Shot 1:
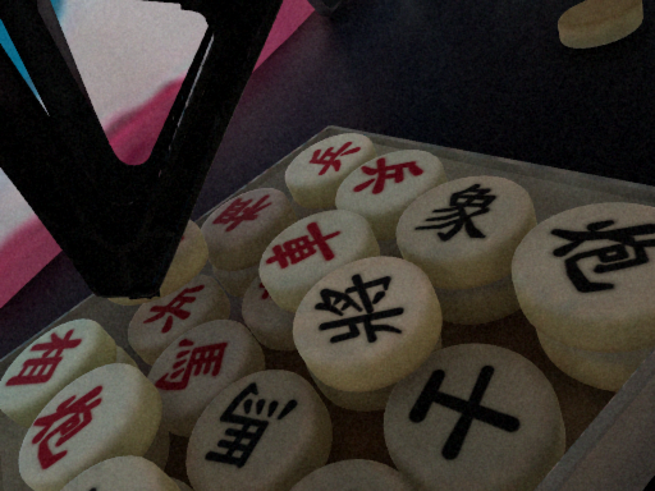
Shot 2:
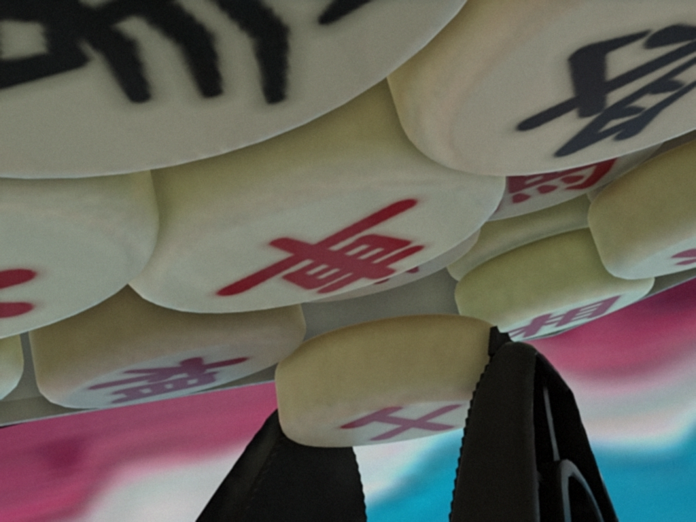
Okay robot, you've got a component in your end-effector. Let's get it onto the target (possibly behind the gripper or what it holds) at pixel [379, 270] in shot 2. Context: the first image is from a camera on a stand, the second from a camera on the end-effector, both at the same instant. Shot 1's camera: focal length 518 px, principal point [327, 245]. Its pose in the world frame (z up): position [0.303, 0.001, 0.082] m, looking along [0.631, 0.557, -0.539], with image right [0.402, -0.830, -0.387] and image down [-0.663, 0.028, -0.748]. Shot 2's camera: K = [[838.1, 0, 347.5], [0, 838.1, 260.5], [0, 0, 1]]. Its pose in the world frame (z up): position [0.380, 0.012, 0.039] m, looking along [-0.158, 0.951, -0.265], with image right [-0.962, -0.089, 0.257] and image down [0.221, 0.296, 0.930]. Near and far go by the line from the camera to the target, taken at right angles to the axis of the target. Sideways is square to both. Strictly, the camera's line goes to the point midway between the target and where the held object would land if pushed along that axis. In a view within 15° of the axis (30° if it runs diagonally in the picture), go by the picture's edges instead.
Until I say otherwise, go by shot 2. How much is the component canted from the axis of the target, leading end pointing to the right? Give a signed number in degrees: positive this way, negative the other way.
6
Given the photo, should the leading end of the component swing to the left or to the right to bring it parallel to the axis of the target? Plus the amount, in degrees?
6° left
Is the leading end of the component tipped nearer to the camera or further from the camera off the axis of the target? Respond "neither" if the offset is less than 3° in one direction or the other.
further
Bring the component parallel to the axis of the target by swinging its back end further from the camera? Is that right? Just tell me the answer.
yes
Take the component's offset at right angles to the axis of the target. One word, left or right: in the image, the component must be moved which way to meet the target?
right
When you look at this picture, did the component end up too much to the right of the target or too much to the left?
left
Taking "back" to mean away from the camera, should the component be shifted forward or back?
back
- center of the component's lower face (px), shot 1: [160, 273]
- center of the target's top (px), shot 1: [170, 306]
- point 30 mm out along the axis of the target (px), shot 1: [97, 216]
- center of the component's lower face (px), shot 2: [387, 347]
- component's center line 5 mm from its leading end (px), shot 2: [394, 389]
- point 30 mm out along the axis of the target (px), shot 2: [450, 519]
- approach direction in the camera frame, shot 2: [-0.26, -0.93, 0.26]
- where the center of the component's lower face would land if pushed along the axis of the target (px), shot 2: [365, 268]
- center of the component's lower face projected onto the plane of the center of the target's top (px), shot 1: [181, 301]
